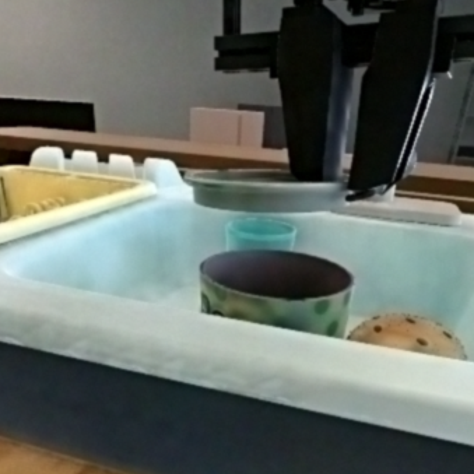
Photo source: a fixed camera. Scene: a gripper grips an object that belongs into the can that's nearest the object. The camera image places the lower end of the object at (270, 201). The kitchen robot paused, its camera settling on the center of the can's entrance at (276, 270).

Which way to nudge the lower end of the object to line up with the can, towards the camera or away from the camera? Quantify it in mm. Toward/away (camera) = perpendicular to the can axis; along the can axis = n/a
0.4 mm towards
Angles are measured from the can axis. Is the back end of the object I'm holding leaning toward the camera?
No.
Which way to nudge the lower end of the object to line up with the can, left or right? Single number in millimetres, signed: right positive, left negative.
5.0
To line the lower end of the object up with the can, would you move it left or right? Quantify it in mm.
5.0 mm right
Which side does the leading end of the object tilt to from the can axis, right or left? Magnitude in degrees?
3° right
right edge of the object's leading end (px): (348, 203)
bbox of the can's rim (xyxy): [204, 249, 351, 298]
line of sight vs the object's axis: 83°
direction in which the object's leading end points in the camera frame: [-0.01, 0.90, 0.43]
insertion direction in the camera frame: [-0.06, 0.88, 0.48]
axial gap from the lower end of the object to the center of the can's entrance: 26.9 mm
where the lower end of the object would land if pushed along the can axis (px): (264, 269)
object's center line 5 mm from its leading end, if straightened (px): (272, 187)
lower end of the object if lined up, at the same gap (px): (283, 202)
